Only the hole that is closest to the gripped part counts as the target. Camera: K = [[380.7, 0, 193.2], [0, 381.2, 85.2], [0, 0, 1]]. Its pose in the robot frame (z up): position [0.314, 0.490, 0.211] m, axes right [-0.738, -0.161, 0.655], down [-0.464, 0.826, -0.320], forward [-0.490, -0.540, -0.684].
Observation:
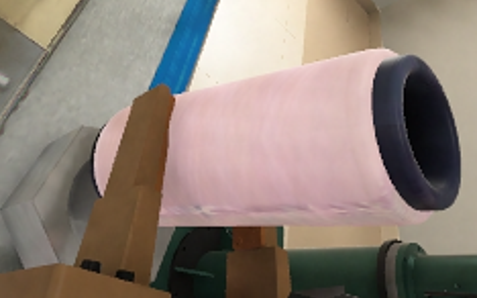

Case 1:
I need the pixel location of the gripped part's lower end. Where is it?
[140, 163]

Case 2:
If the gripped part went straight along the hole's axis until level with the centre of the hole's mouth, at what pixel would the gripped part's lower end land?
[106, 174]

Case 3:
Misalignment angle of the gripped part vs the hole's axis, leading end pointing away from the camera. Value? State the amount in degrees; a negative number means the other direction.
+3.6

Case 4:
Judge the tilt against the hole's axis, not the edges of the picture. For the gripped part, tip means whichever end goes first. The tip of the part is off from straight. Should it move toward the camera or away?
toward

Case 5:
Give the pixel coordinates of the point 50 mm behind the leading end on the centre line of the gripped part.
[219, 153]

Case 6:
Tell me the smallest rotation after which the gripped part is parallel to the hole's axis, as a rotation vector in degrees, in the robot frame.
[7, 0, 0]

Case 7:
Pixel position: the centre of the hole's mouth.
[118, 202]

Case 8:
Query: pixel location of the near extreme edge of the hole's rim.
[69, 217]

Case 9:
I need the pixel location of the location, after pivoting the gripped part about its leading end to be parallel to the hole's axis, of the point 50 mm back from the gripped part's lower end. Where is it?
[222, 136]

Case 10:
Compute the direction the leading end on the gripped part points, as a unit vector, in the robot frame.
[0.00, -0.12, -0.99]

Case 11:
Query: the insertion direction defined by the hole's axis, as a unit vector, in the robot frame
[0.00, 0.00, -1.00]

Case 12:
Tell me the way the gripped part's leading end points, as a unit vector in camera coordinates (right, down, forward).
[-0.63, 0.21, 0.74]

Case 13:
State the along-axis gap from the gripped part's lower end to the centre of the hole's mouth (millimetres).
29.4 mm

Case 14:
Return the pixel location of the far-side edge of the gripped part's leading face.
[182, 154]

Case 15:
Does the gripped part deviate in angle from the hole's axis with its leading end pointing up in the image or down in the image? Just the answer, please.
up

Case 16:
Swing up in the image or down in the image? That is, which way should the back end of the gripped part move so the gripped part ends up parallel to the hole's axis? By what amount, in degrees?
up, 6.1°

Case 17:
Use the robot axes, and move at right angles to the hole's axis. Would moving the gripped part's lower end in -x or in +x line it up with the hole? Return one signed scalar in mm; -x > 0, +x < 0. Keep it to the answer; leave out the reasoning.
+10.4

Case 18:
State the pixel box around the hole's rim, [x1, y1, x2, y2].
[68, 150, 161, 260]

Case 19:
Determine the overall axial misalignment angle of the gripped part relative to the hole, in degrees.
7.1°
